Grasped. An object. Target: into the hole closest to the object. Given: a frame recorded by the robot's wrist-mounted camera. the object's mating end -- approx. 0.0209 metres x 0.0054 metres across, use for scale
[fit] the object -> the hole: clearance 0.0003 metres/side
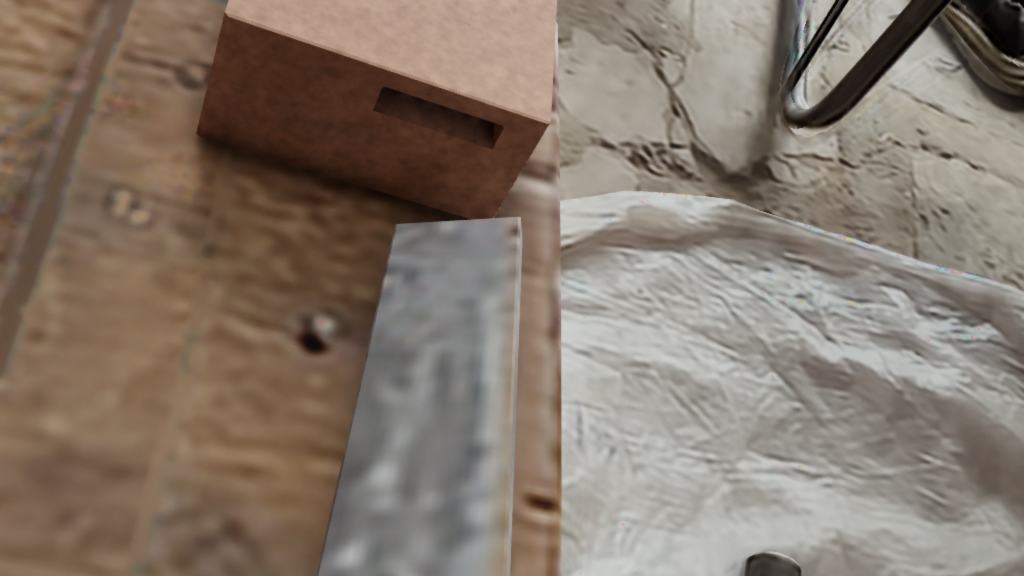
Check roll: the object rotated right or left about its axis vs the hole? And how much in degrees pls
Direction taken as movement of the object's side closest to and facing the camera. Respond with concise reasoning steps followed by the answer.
Across its leading end, its midline runs from [403, 229] to [521, 228]
Matched to the hole, that would run from [405, 209] to [517, 248]
So it's rolled about 25° left
Answer: 25 degrees left

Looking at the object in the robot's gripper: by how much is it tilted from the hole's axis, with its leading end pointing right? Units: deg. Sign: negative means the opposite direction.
1

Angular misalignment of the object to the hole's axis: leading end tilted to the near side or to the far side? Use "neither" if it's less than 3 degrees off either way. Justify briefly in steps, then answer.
If it were straight, the object would be seen about 49° from end-on
It's seen about 39° from end-on
Its back end leans 49 - 39 = 10° to the near side, so its leading end points to the far side
Answer: Far side

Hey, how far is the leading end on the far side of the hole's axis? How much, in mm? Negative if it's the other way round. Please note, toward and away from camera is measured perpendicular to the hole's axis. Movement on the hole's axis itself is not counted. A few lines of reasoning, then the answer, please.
Leading end at [462, 229], hole at [439, 118]
Gap along the axis ≈ 19.5 mm
Pushed straight in, it lands at [471, 144]
Its miss has a component of 20.8 px to the far side
Scale that way ≈ 4.23 px/mm
Offset = 20.8 / 4.23 = 4.9 mm
Answer: 4.9

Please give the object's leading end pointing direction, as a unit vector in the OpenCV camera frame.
[0.05, -0.66, 0.75]

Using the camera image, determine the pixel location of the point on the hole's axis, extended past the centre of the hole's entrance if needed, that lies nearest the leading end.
[426, 203]

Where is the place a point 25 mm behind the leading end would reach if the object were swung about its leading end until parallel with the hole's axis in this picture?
[447, 356]
